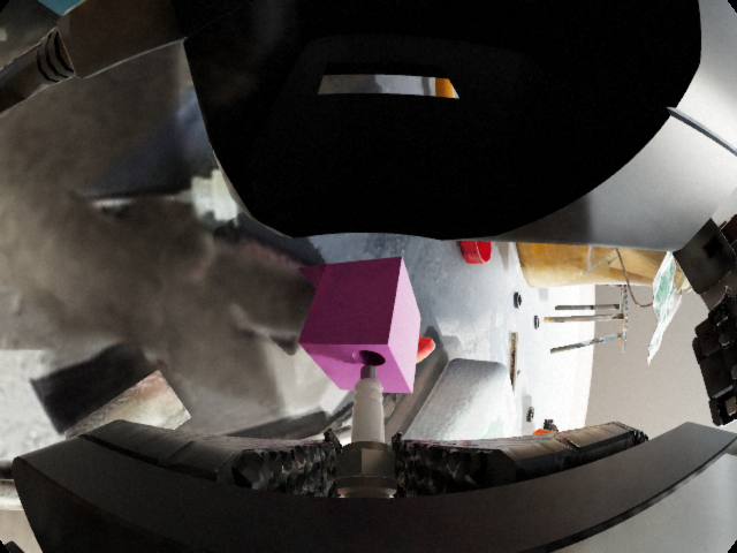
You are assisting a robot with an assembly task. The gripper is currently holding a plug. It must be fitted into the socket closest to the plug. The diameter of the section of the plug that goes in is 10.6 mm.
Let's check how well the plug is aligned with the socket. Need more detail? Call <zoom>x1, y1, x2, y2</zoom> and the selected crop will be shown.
<zoom>300, 320, 440, 460</zoom>
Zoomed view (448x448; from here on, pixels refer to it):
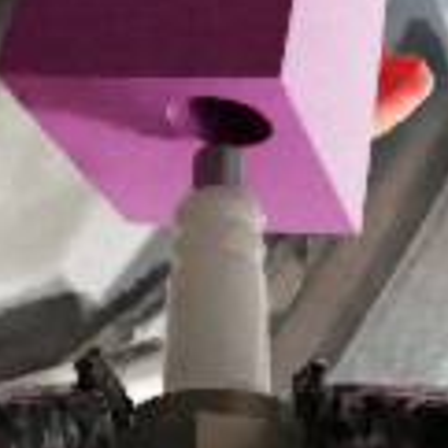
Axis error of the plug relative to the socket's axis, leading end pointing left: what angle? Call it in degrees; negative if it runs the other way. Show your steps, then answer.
Leading end at [218, 154]
30 mm back along its center line: [215, 396]
If it were straight, that would be at [166, 403]
The difference has a component of 45.1 px right
At about 9.87 px/mm, that's 45.1 / 9.87 = 4.6 mm
Its tail end leans asin(4.6 / 30) = 9° that way, so its leading end points left
Answer: 9
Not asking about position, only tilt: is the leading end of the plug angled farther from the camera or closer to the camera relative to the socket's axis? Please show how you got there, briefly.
If it were straight, the plug would be seen about 65° from end-on
It's seen about 56° from end-on
Its tail end leans 65 - 56 = 9° closer to the camera, so its leading end points farther from the camera
Answer: farther
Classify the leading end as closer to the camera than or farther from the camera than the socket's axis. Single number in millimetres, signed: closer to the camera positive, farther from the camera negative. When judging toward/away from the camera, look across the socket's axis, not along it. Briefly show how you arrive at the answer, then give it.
Leading end at [218, 154], socket at [220, 123]
Gap along the axis ≈ 1.9 mm
Pushed straight in, it lands at [221, 140]
Its miss has a component of 16.8 px farther from the camera
Scale that way ≈ 3.78 px/mm
Offset = 16.8 / 3.78 = 4.4 mm
Answer: -4.4
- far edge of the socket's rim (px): [215, 145]
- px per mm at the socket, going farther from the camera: 3.9
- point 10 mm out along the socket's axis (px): [203, 202]
